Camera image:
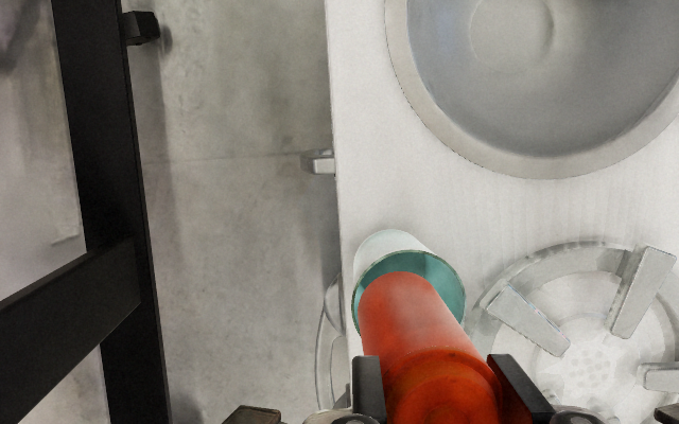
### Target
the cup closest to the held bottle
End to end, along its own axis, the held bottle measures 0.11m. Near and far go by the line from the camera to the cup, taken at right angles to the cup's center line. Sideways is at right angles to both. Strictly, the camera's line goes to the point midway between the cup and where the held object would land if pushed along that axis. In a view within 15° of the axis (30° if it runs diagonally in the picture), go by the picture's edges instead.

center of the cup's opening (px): (409, 306)
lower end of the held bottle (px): (399, 311)
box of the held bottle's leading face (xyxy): [357, 270, 440, 351]
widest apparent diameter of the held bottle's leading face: 84 px
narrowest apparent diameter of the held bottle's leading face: 80 px
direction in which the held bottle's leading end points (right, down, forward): [-0.03, -0.15, 0.99]
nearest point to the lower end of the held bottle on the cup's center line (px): (409, 307)
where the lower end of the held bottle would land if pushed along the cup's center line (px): (398, 310)
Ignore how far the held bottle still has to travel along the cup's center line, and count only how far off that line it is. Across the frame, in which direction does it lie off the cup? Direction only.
left
